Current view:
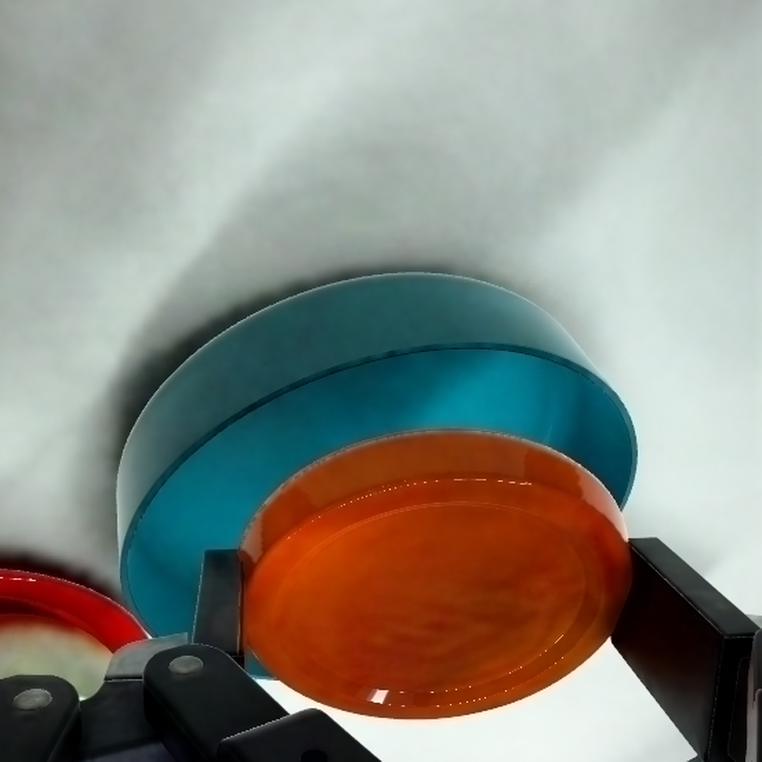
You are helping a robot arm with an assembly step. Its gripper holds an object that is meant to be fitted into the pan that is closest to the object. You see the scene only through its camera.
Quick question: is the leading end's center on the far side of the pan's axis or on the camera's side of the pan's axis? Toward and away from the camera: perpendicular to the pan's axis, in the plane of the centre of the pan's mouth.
camera's side
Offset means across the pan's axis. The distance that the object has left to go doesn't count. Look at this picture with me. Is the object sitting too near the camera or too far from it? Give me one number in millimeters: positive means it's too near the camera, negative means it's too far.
+20.7 mm
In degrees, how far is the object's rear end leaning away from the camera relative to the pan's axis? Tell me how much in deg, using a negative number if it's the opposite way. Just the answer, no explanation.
-6
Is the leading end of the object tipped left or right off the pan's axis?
right
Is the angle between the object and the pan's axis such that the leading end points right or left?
right
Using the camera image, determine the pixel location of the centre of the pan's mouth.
(386, 541)
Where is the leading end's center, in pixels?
(425, 565)
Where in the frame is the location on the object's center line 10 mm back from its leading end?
(434, 610)
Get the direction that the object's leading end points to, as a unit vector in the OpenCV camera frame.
[-0.07, -0.66, 0.75]
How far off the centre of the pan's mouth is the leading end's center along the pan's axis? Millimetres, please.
22.0 mm
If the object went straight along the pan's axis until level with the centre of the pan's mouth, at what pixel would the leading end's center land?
(392, 477)
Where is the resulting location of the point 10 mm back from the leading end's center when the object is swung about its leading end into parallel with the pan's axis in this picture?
(442, 611)
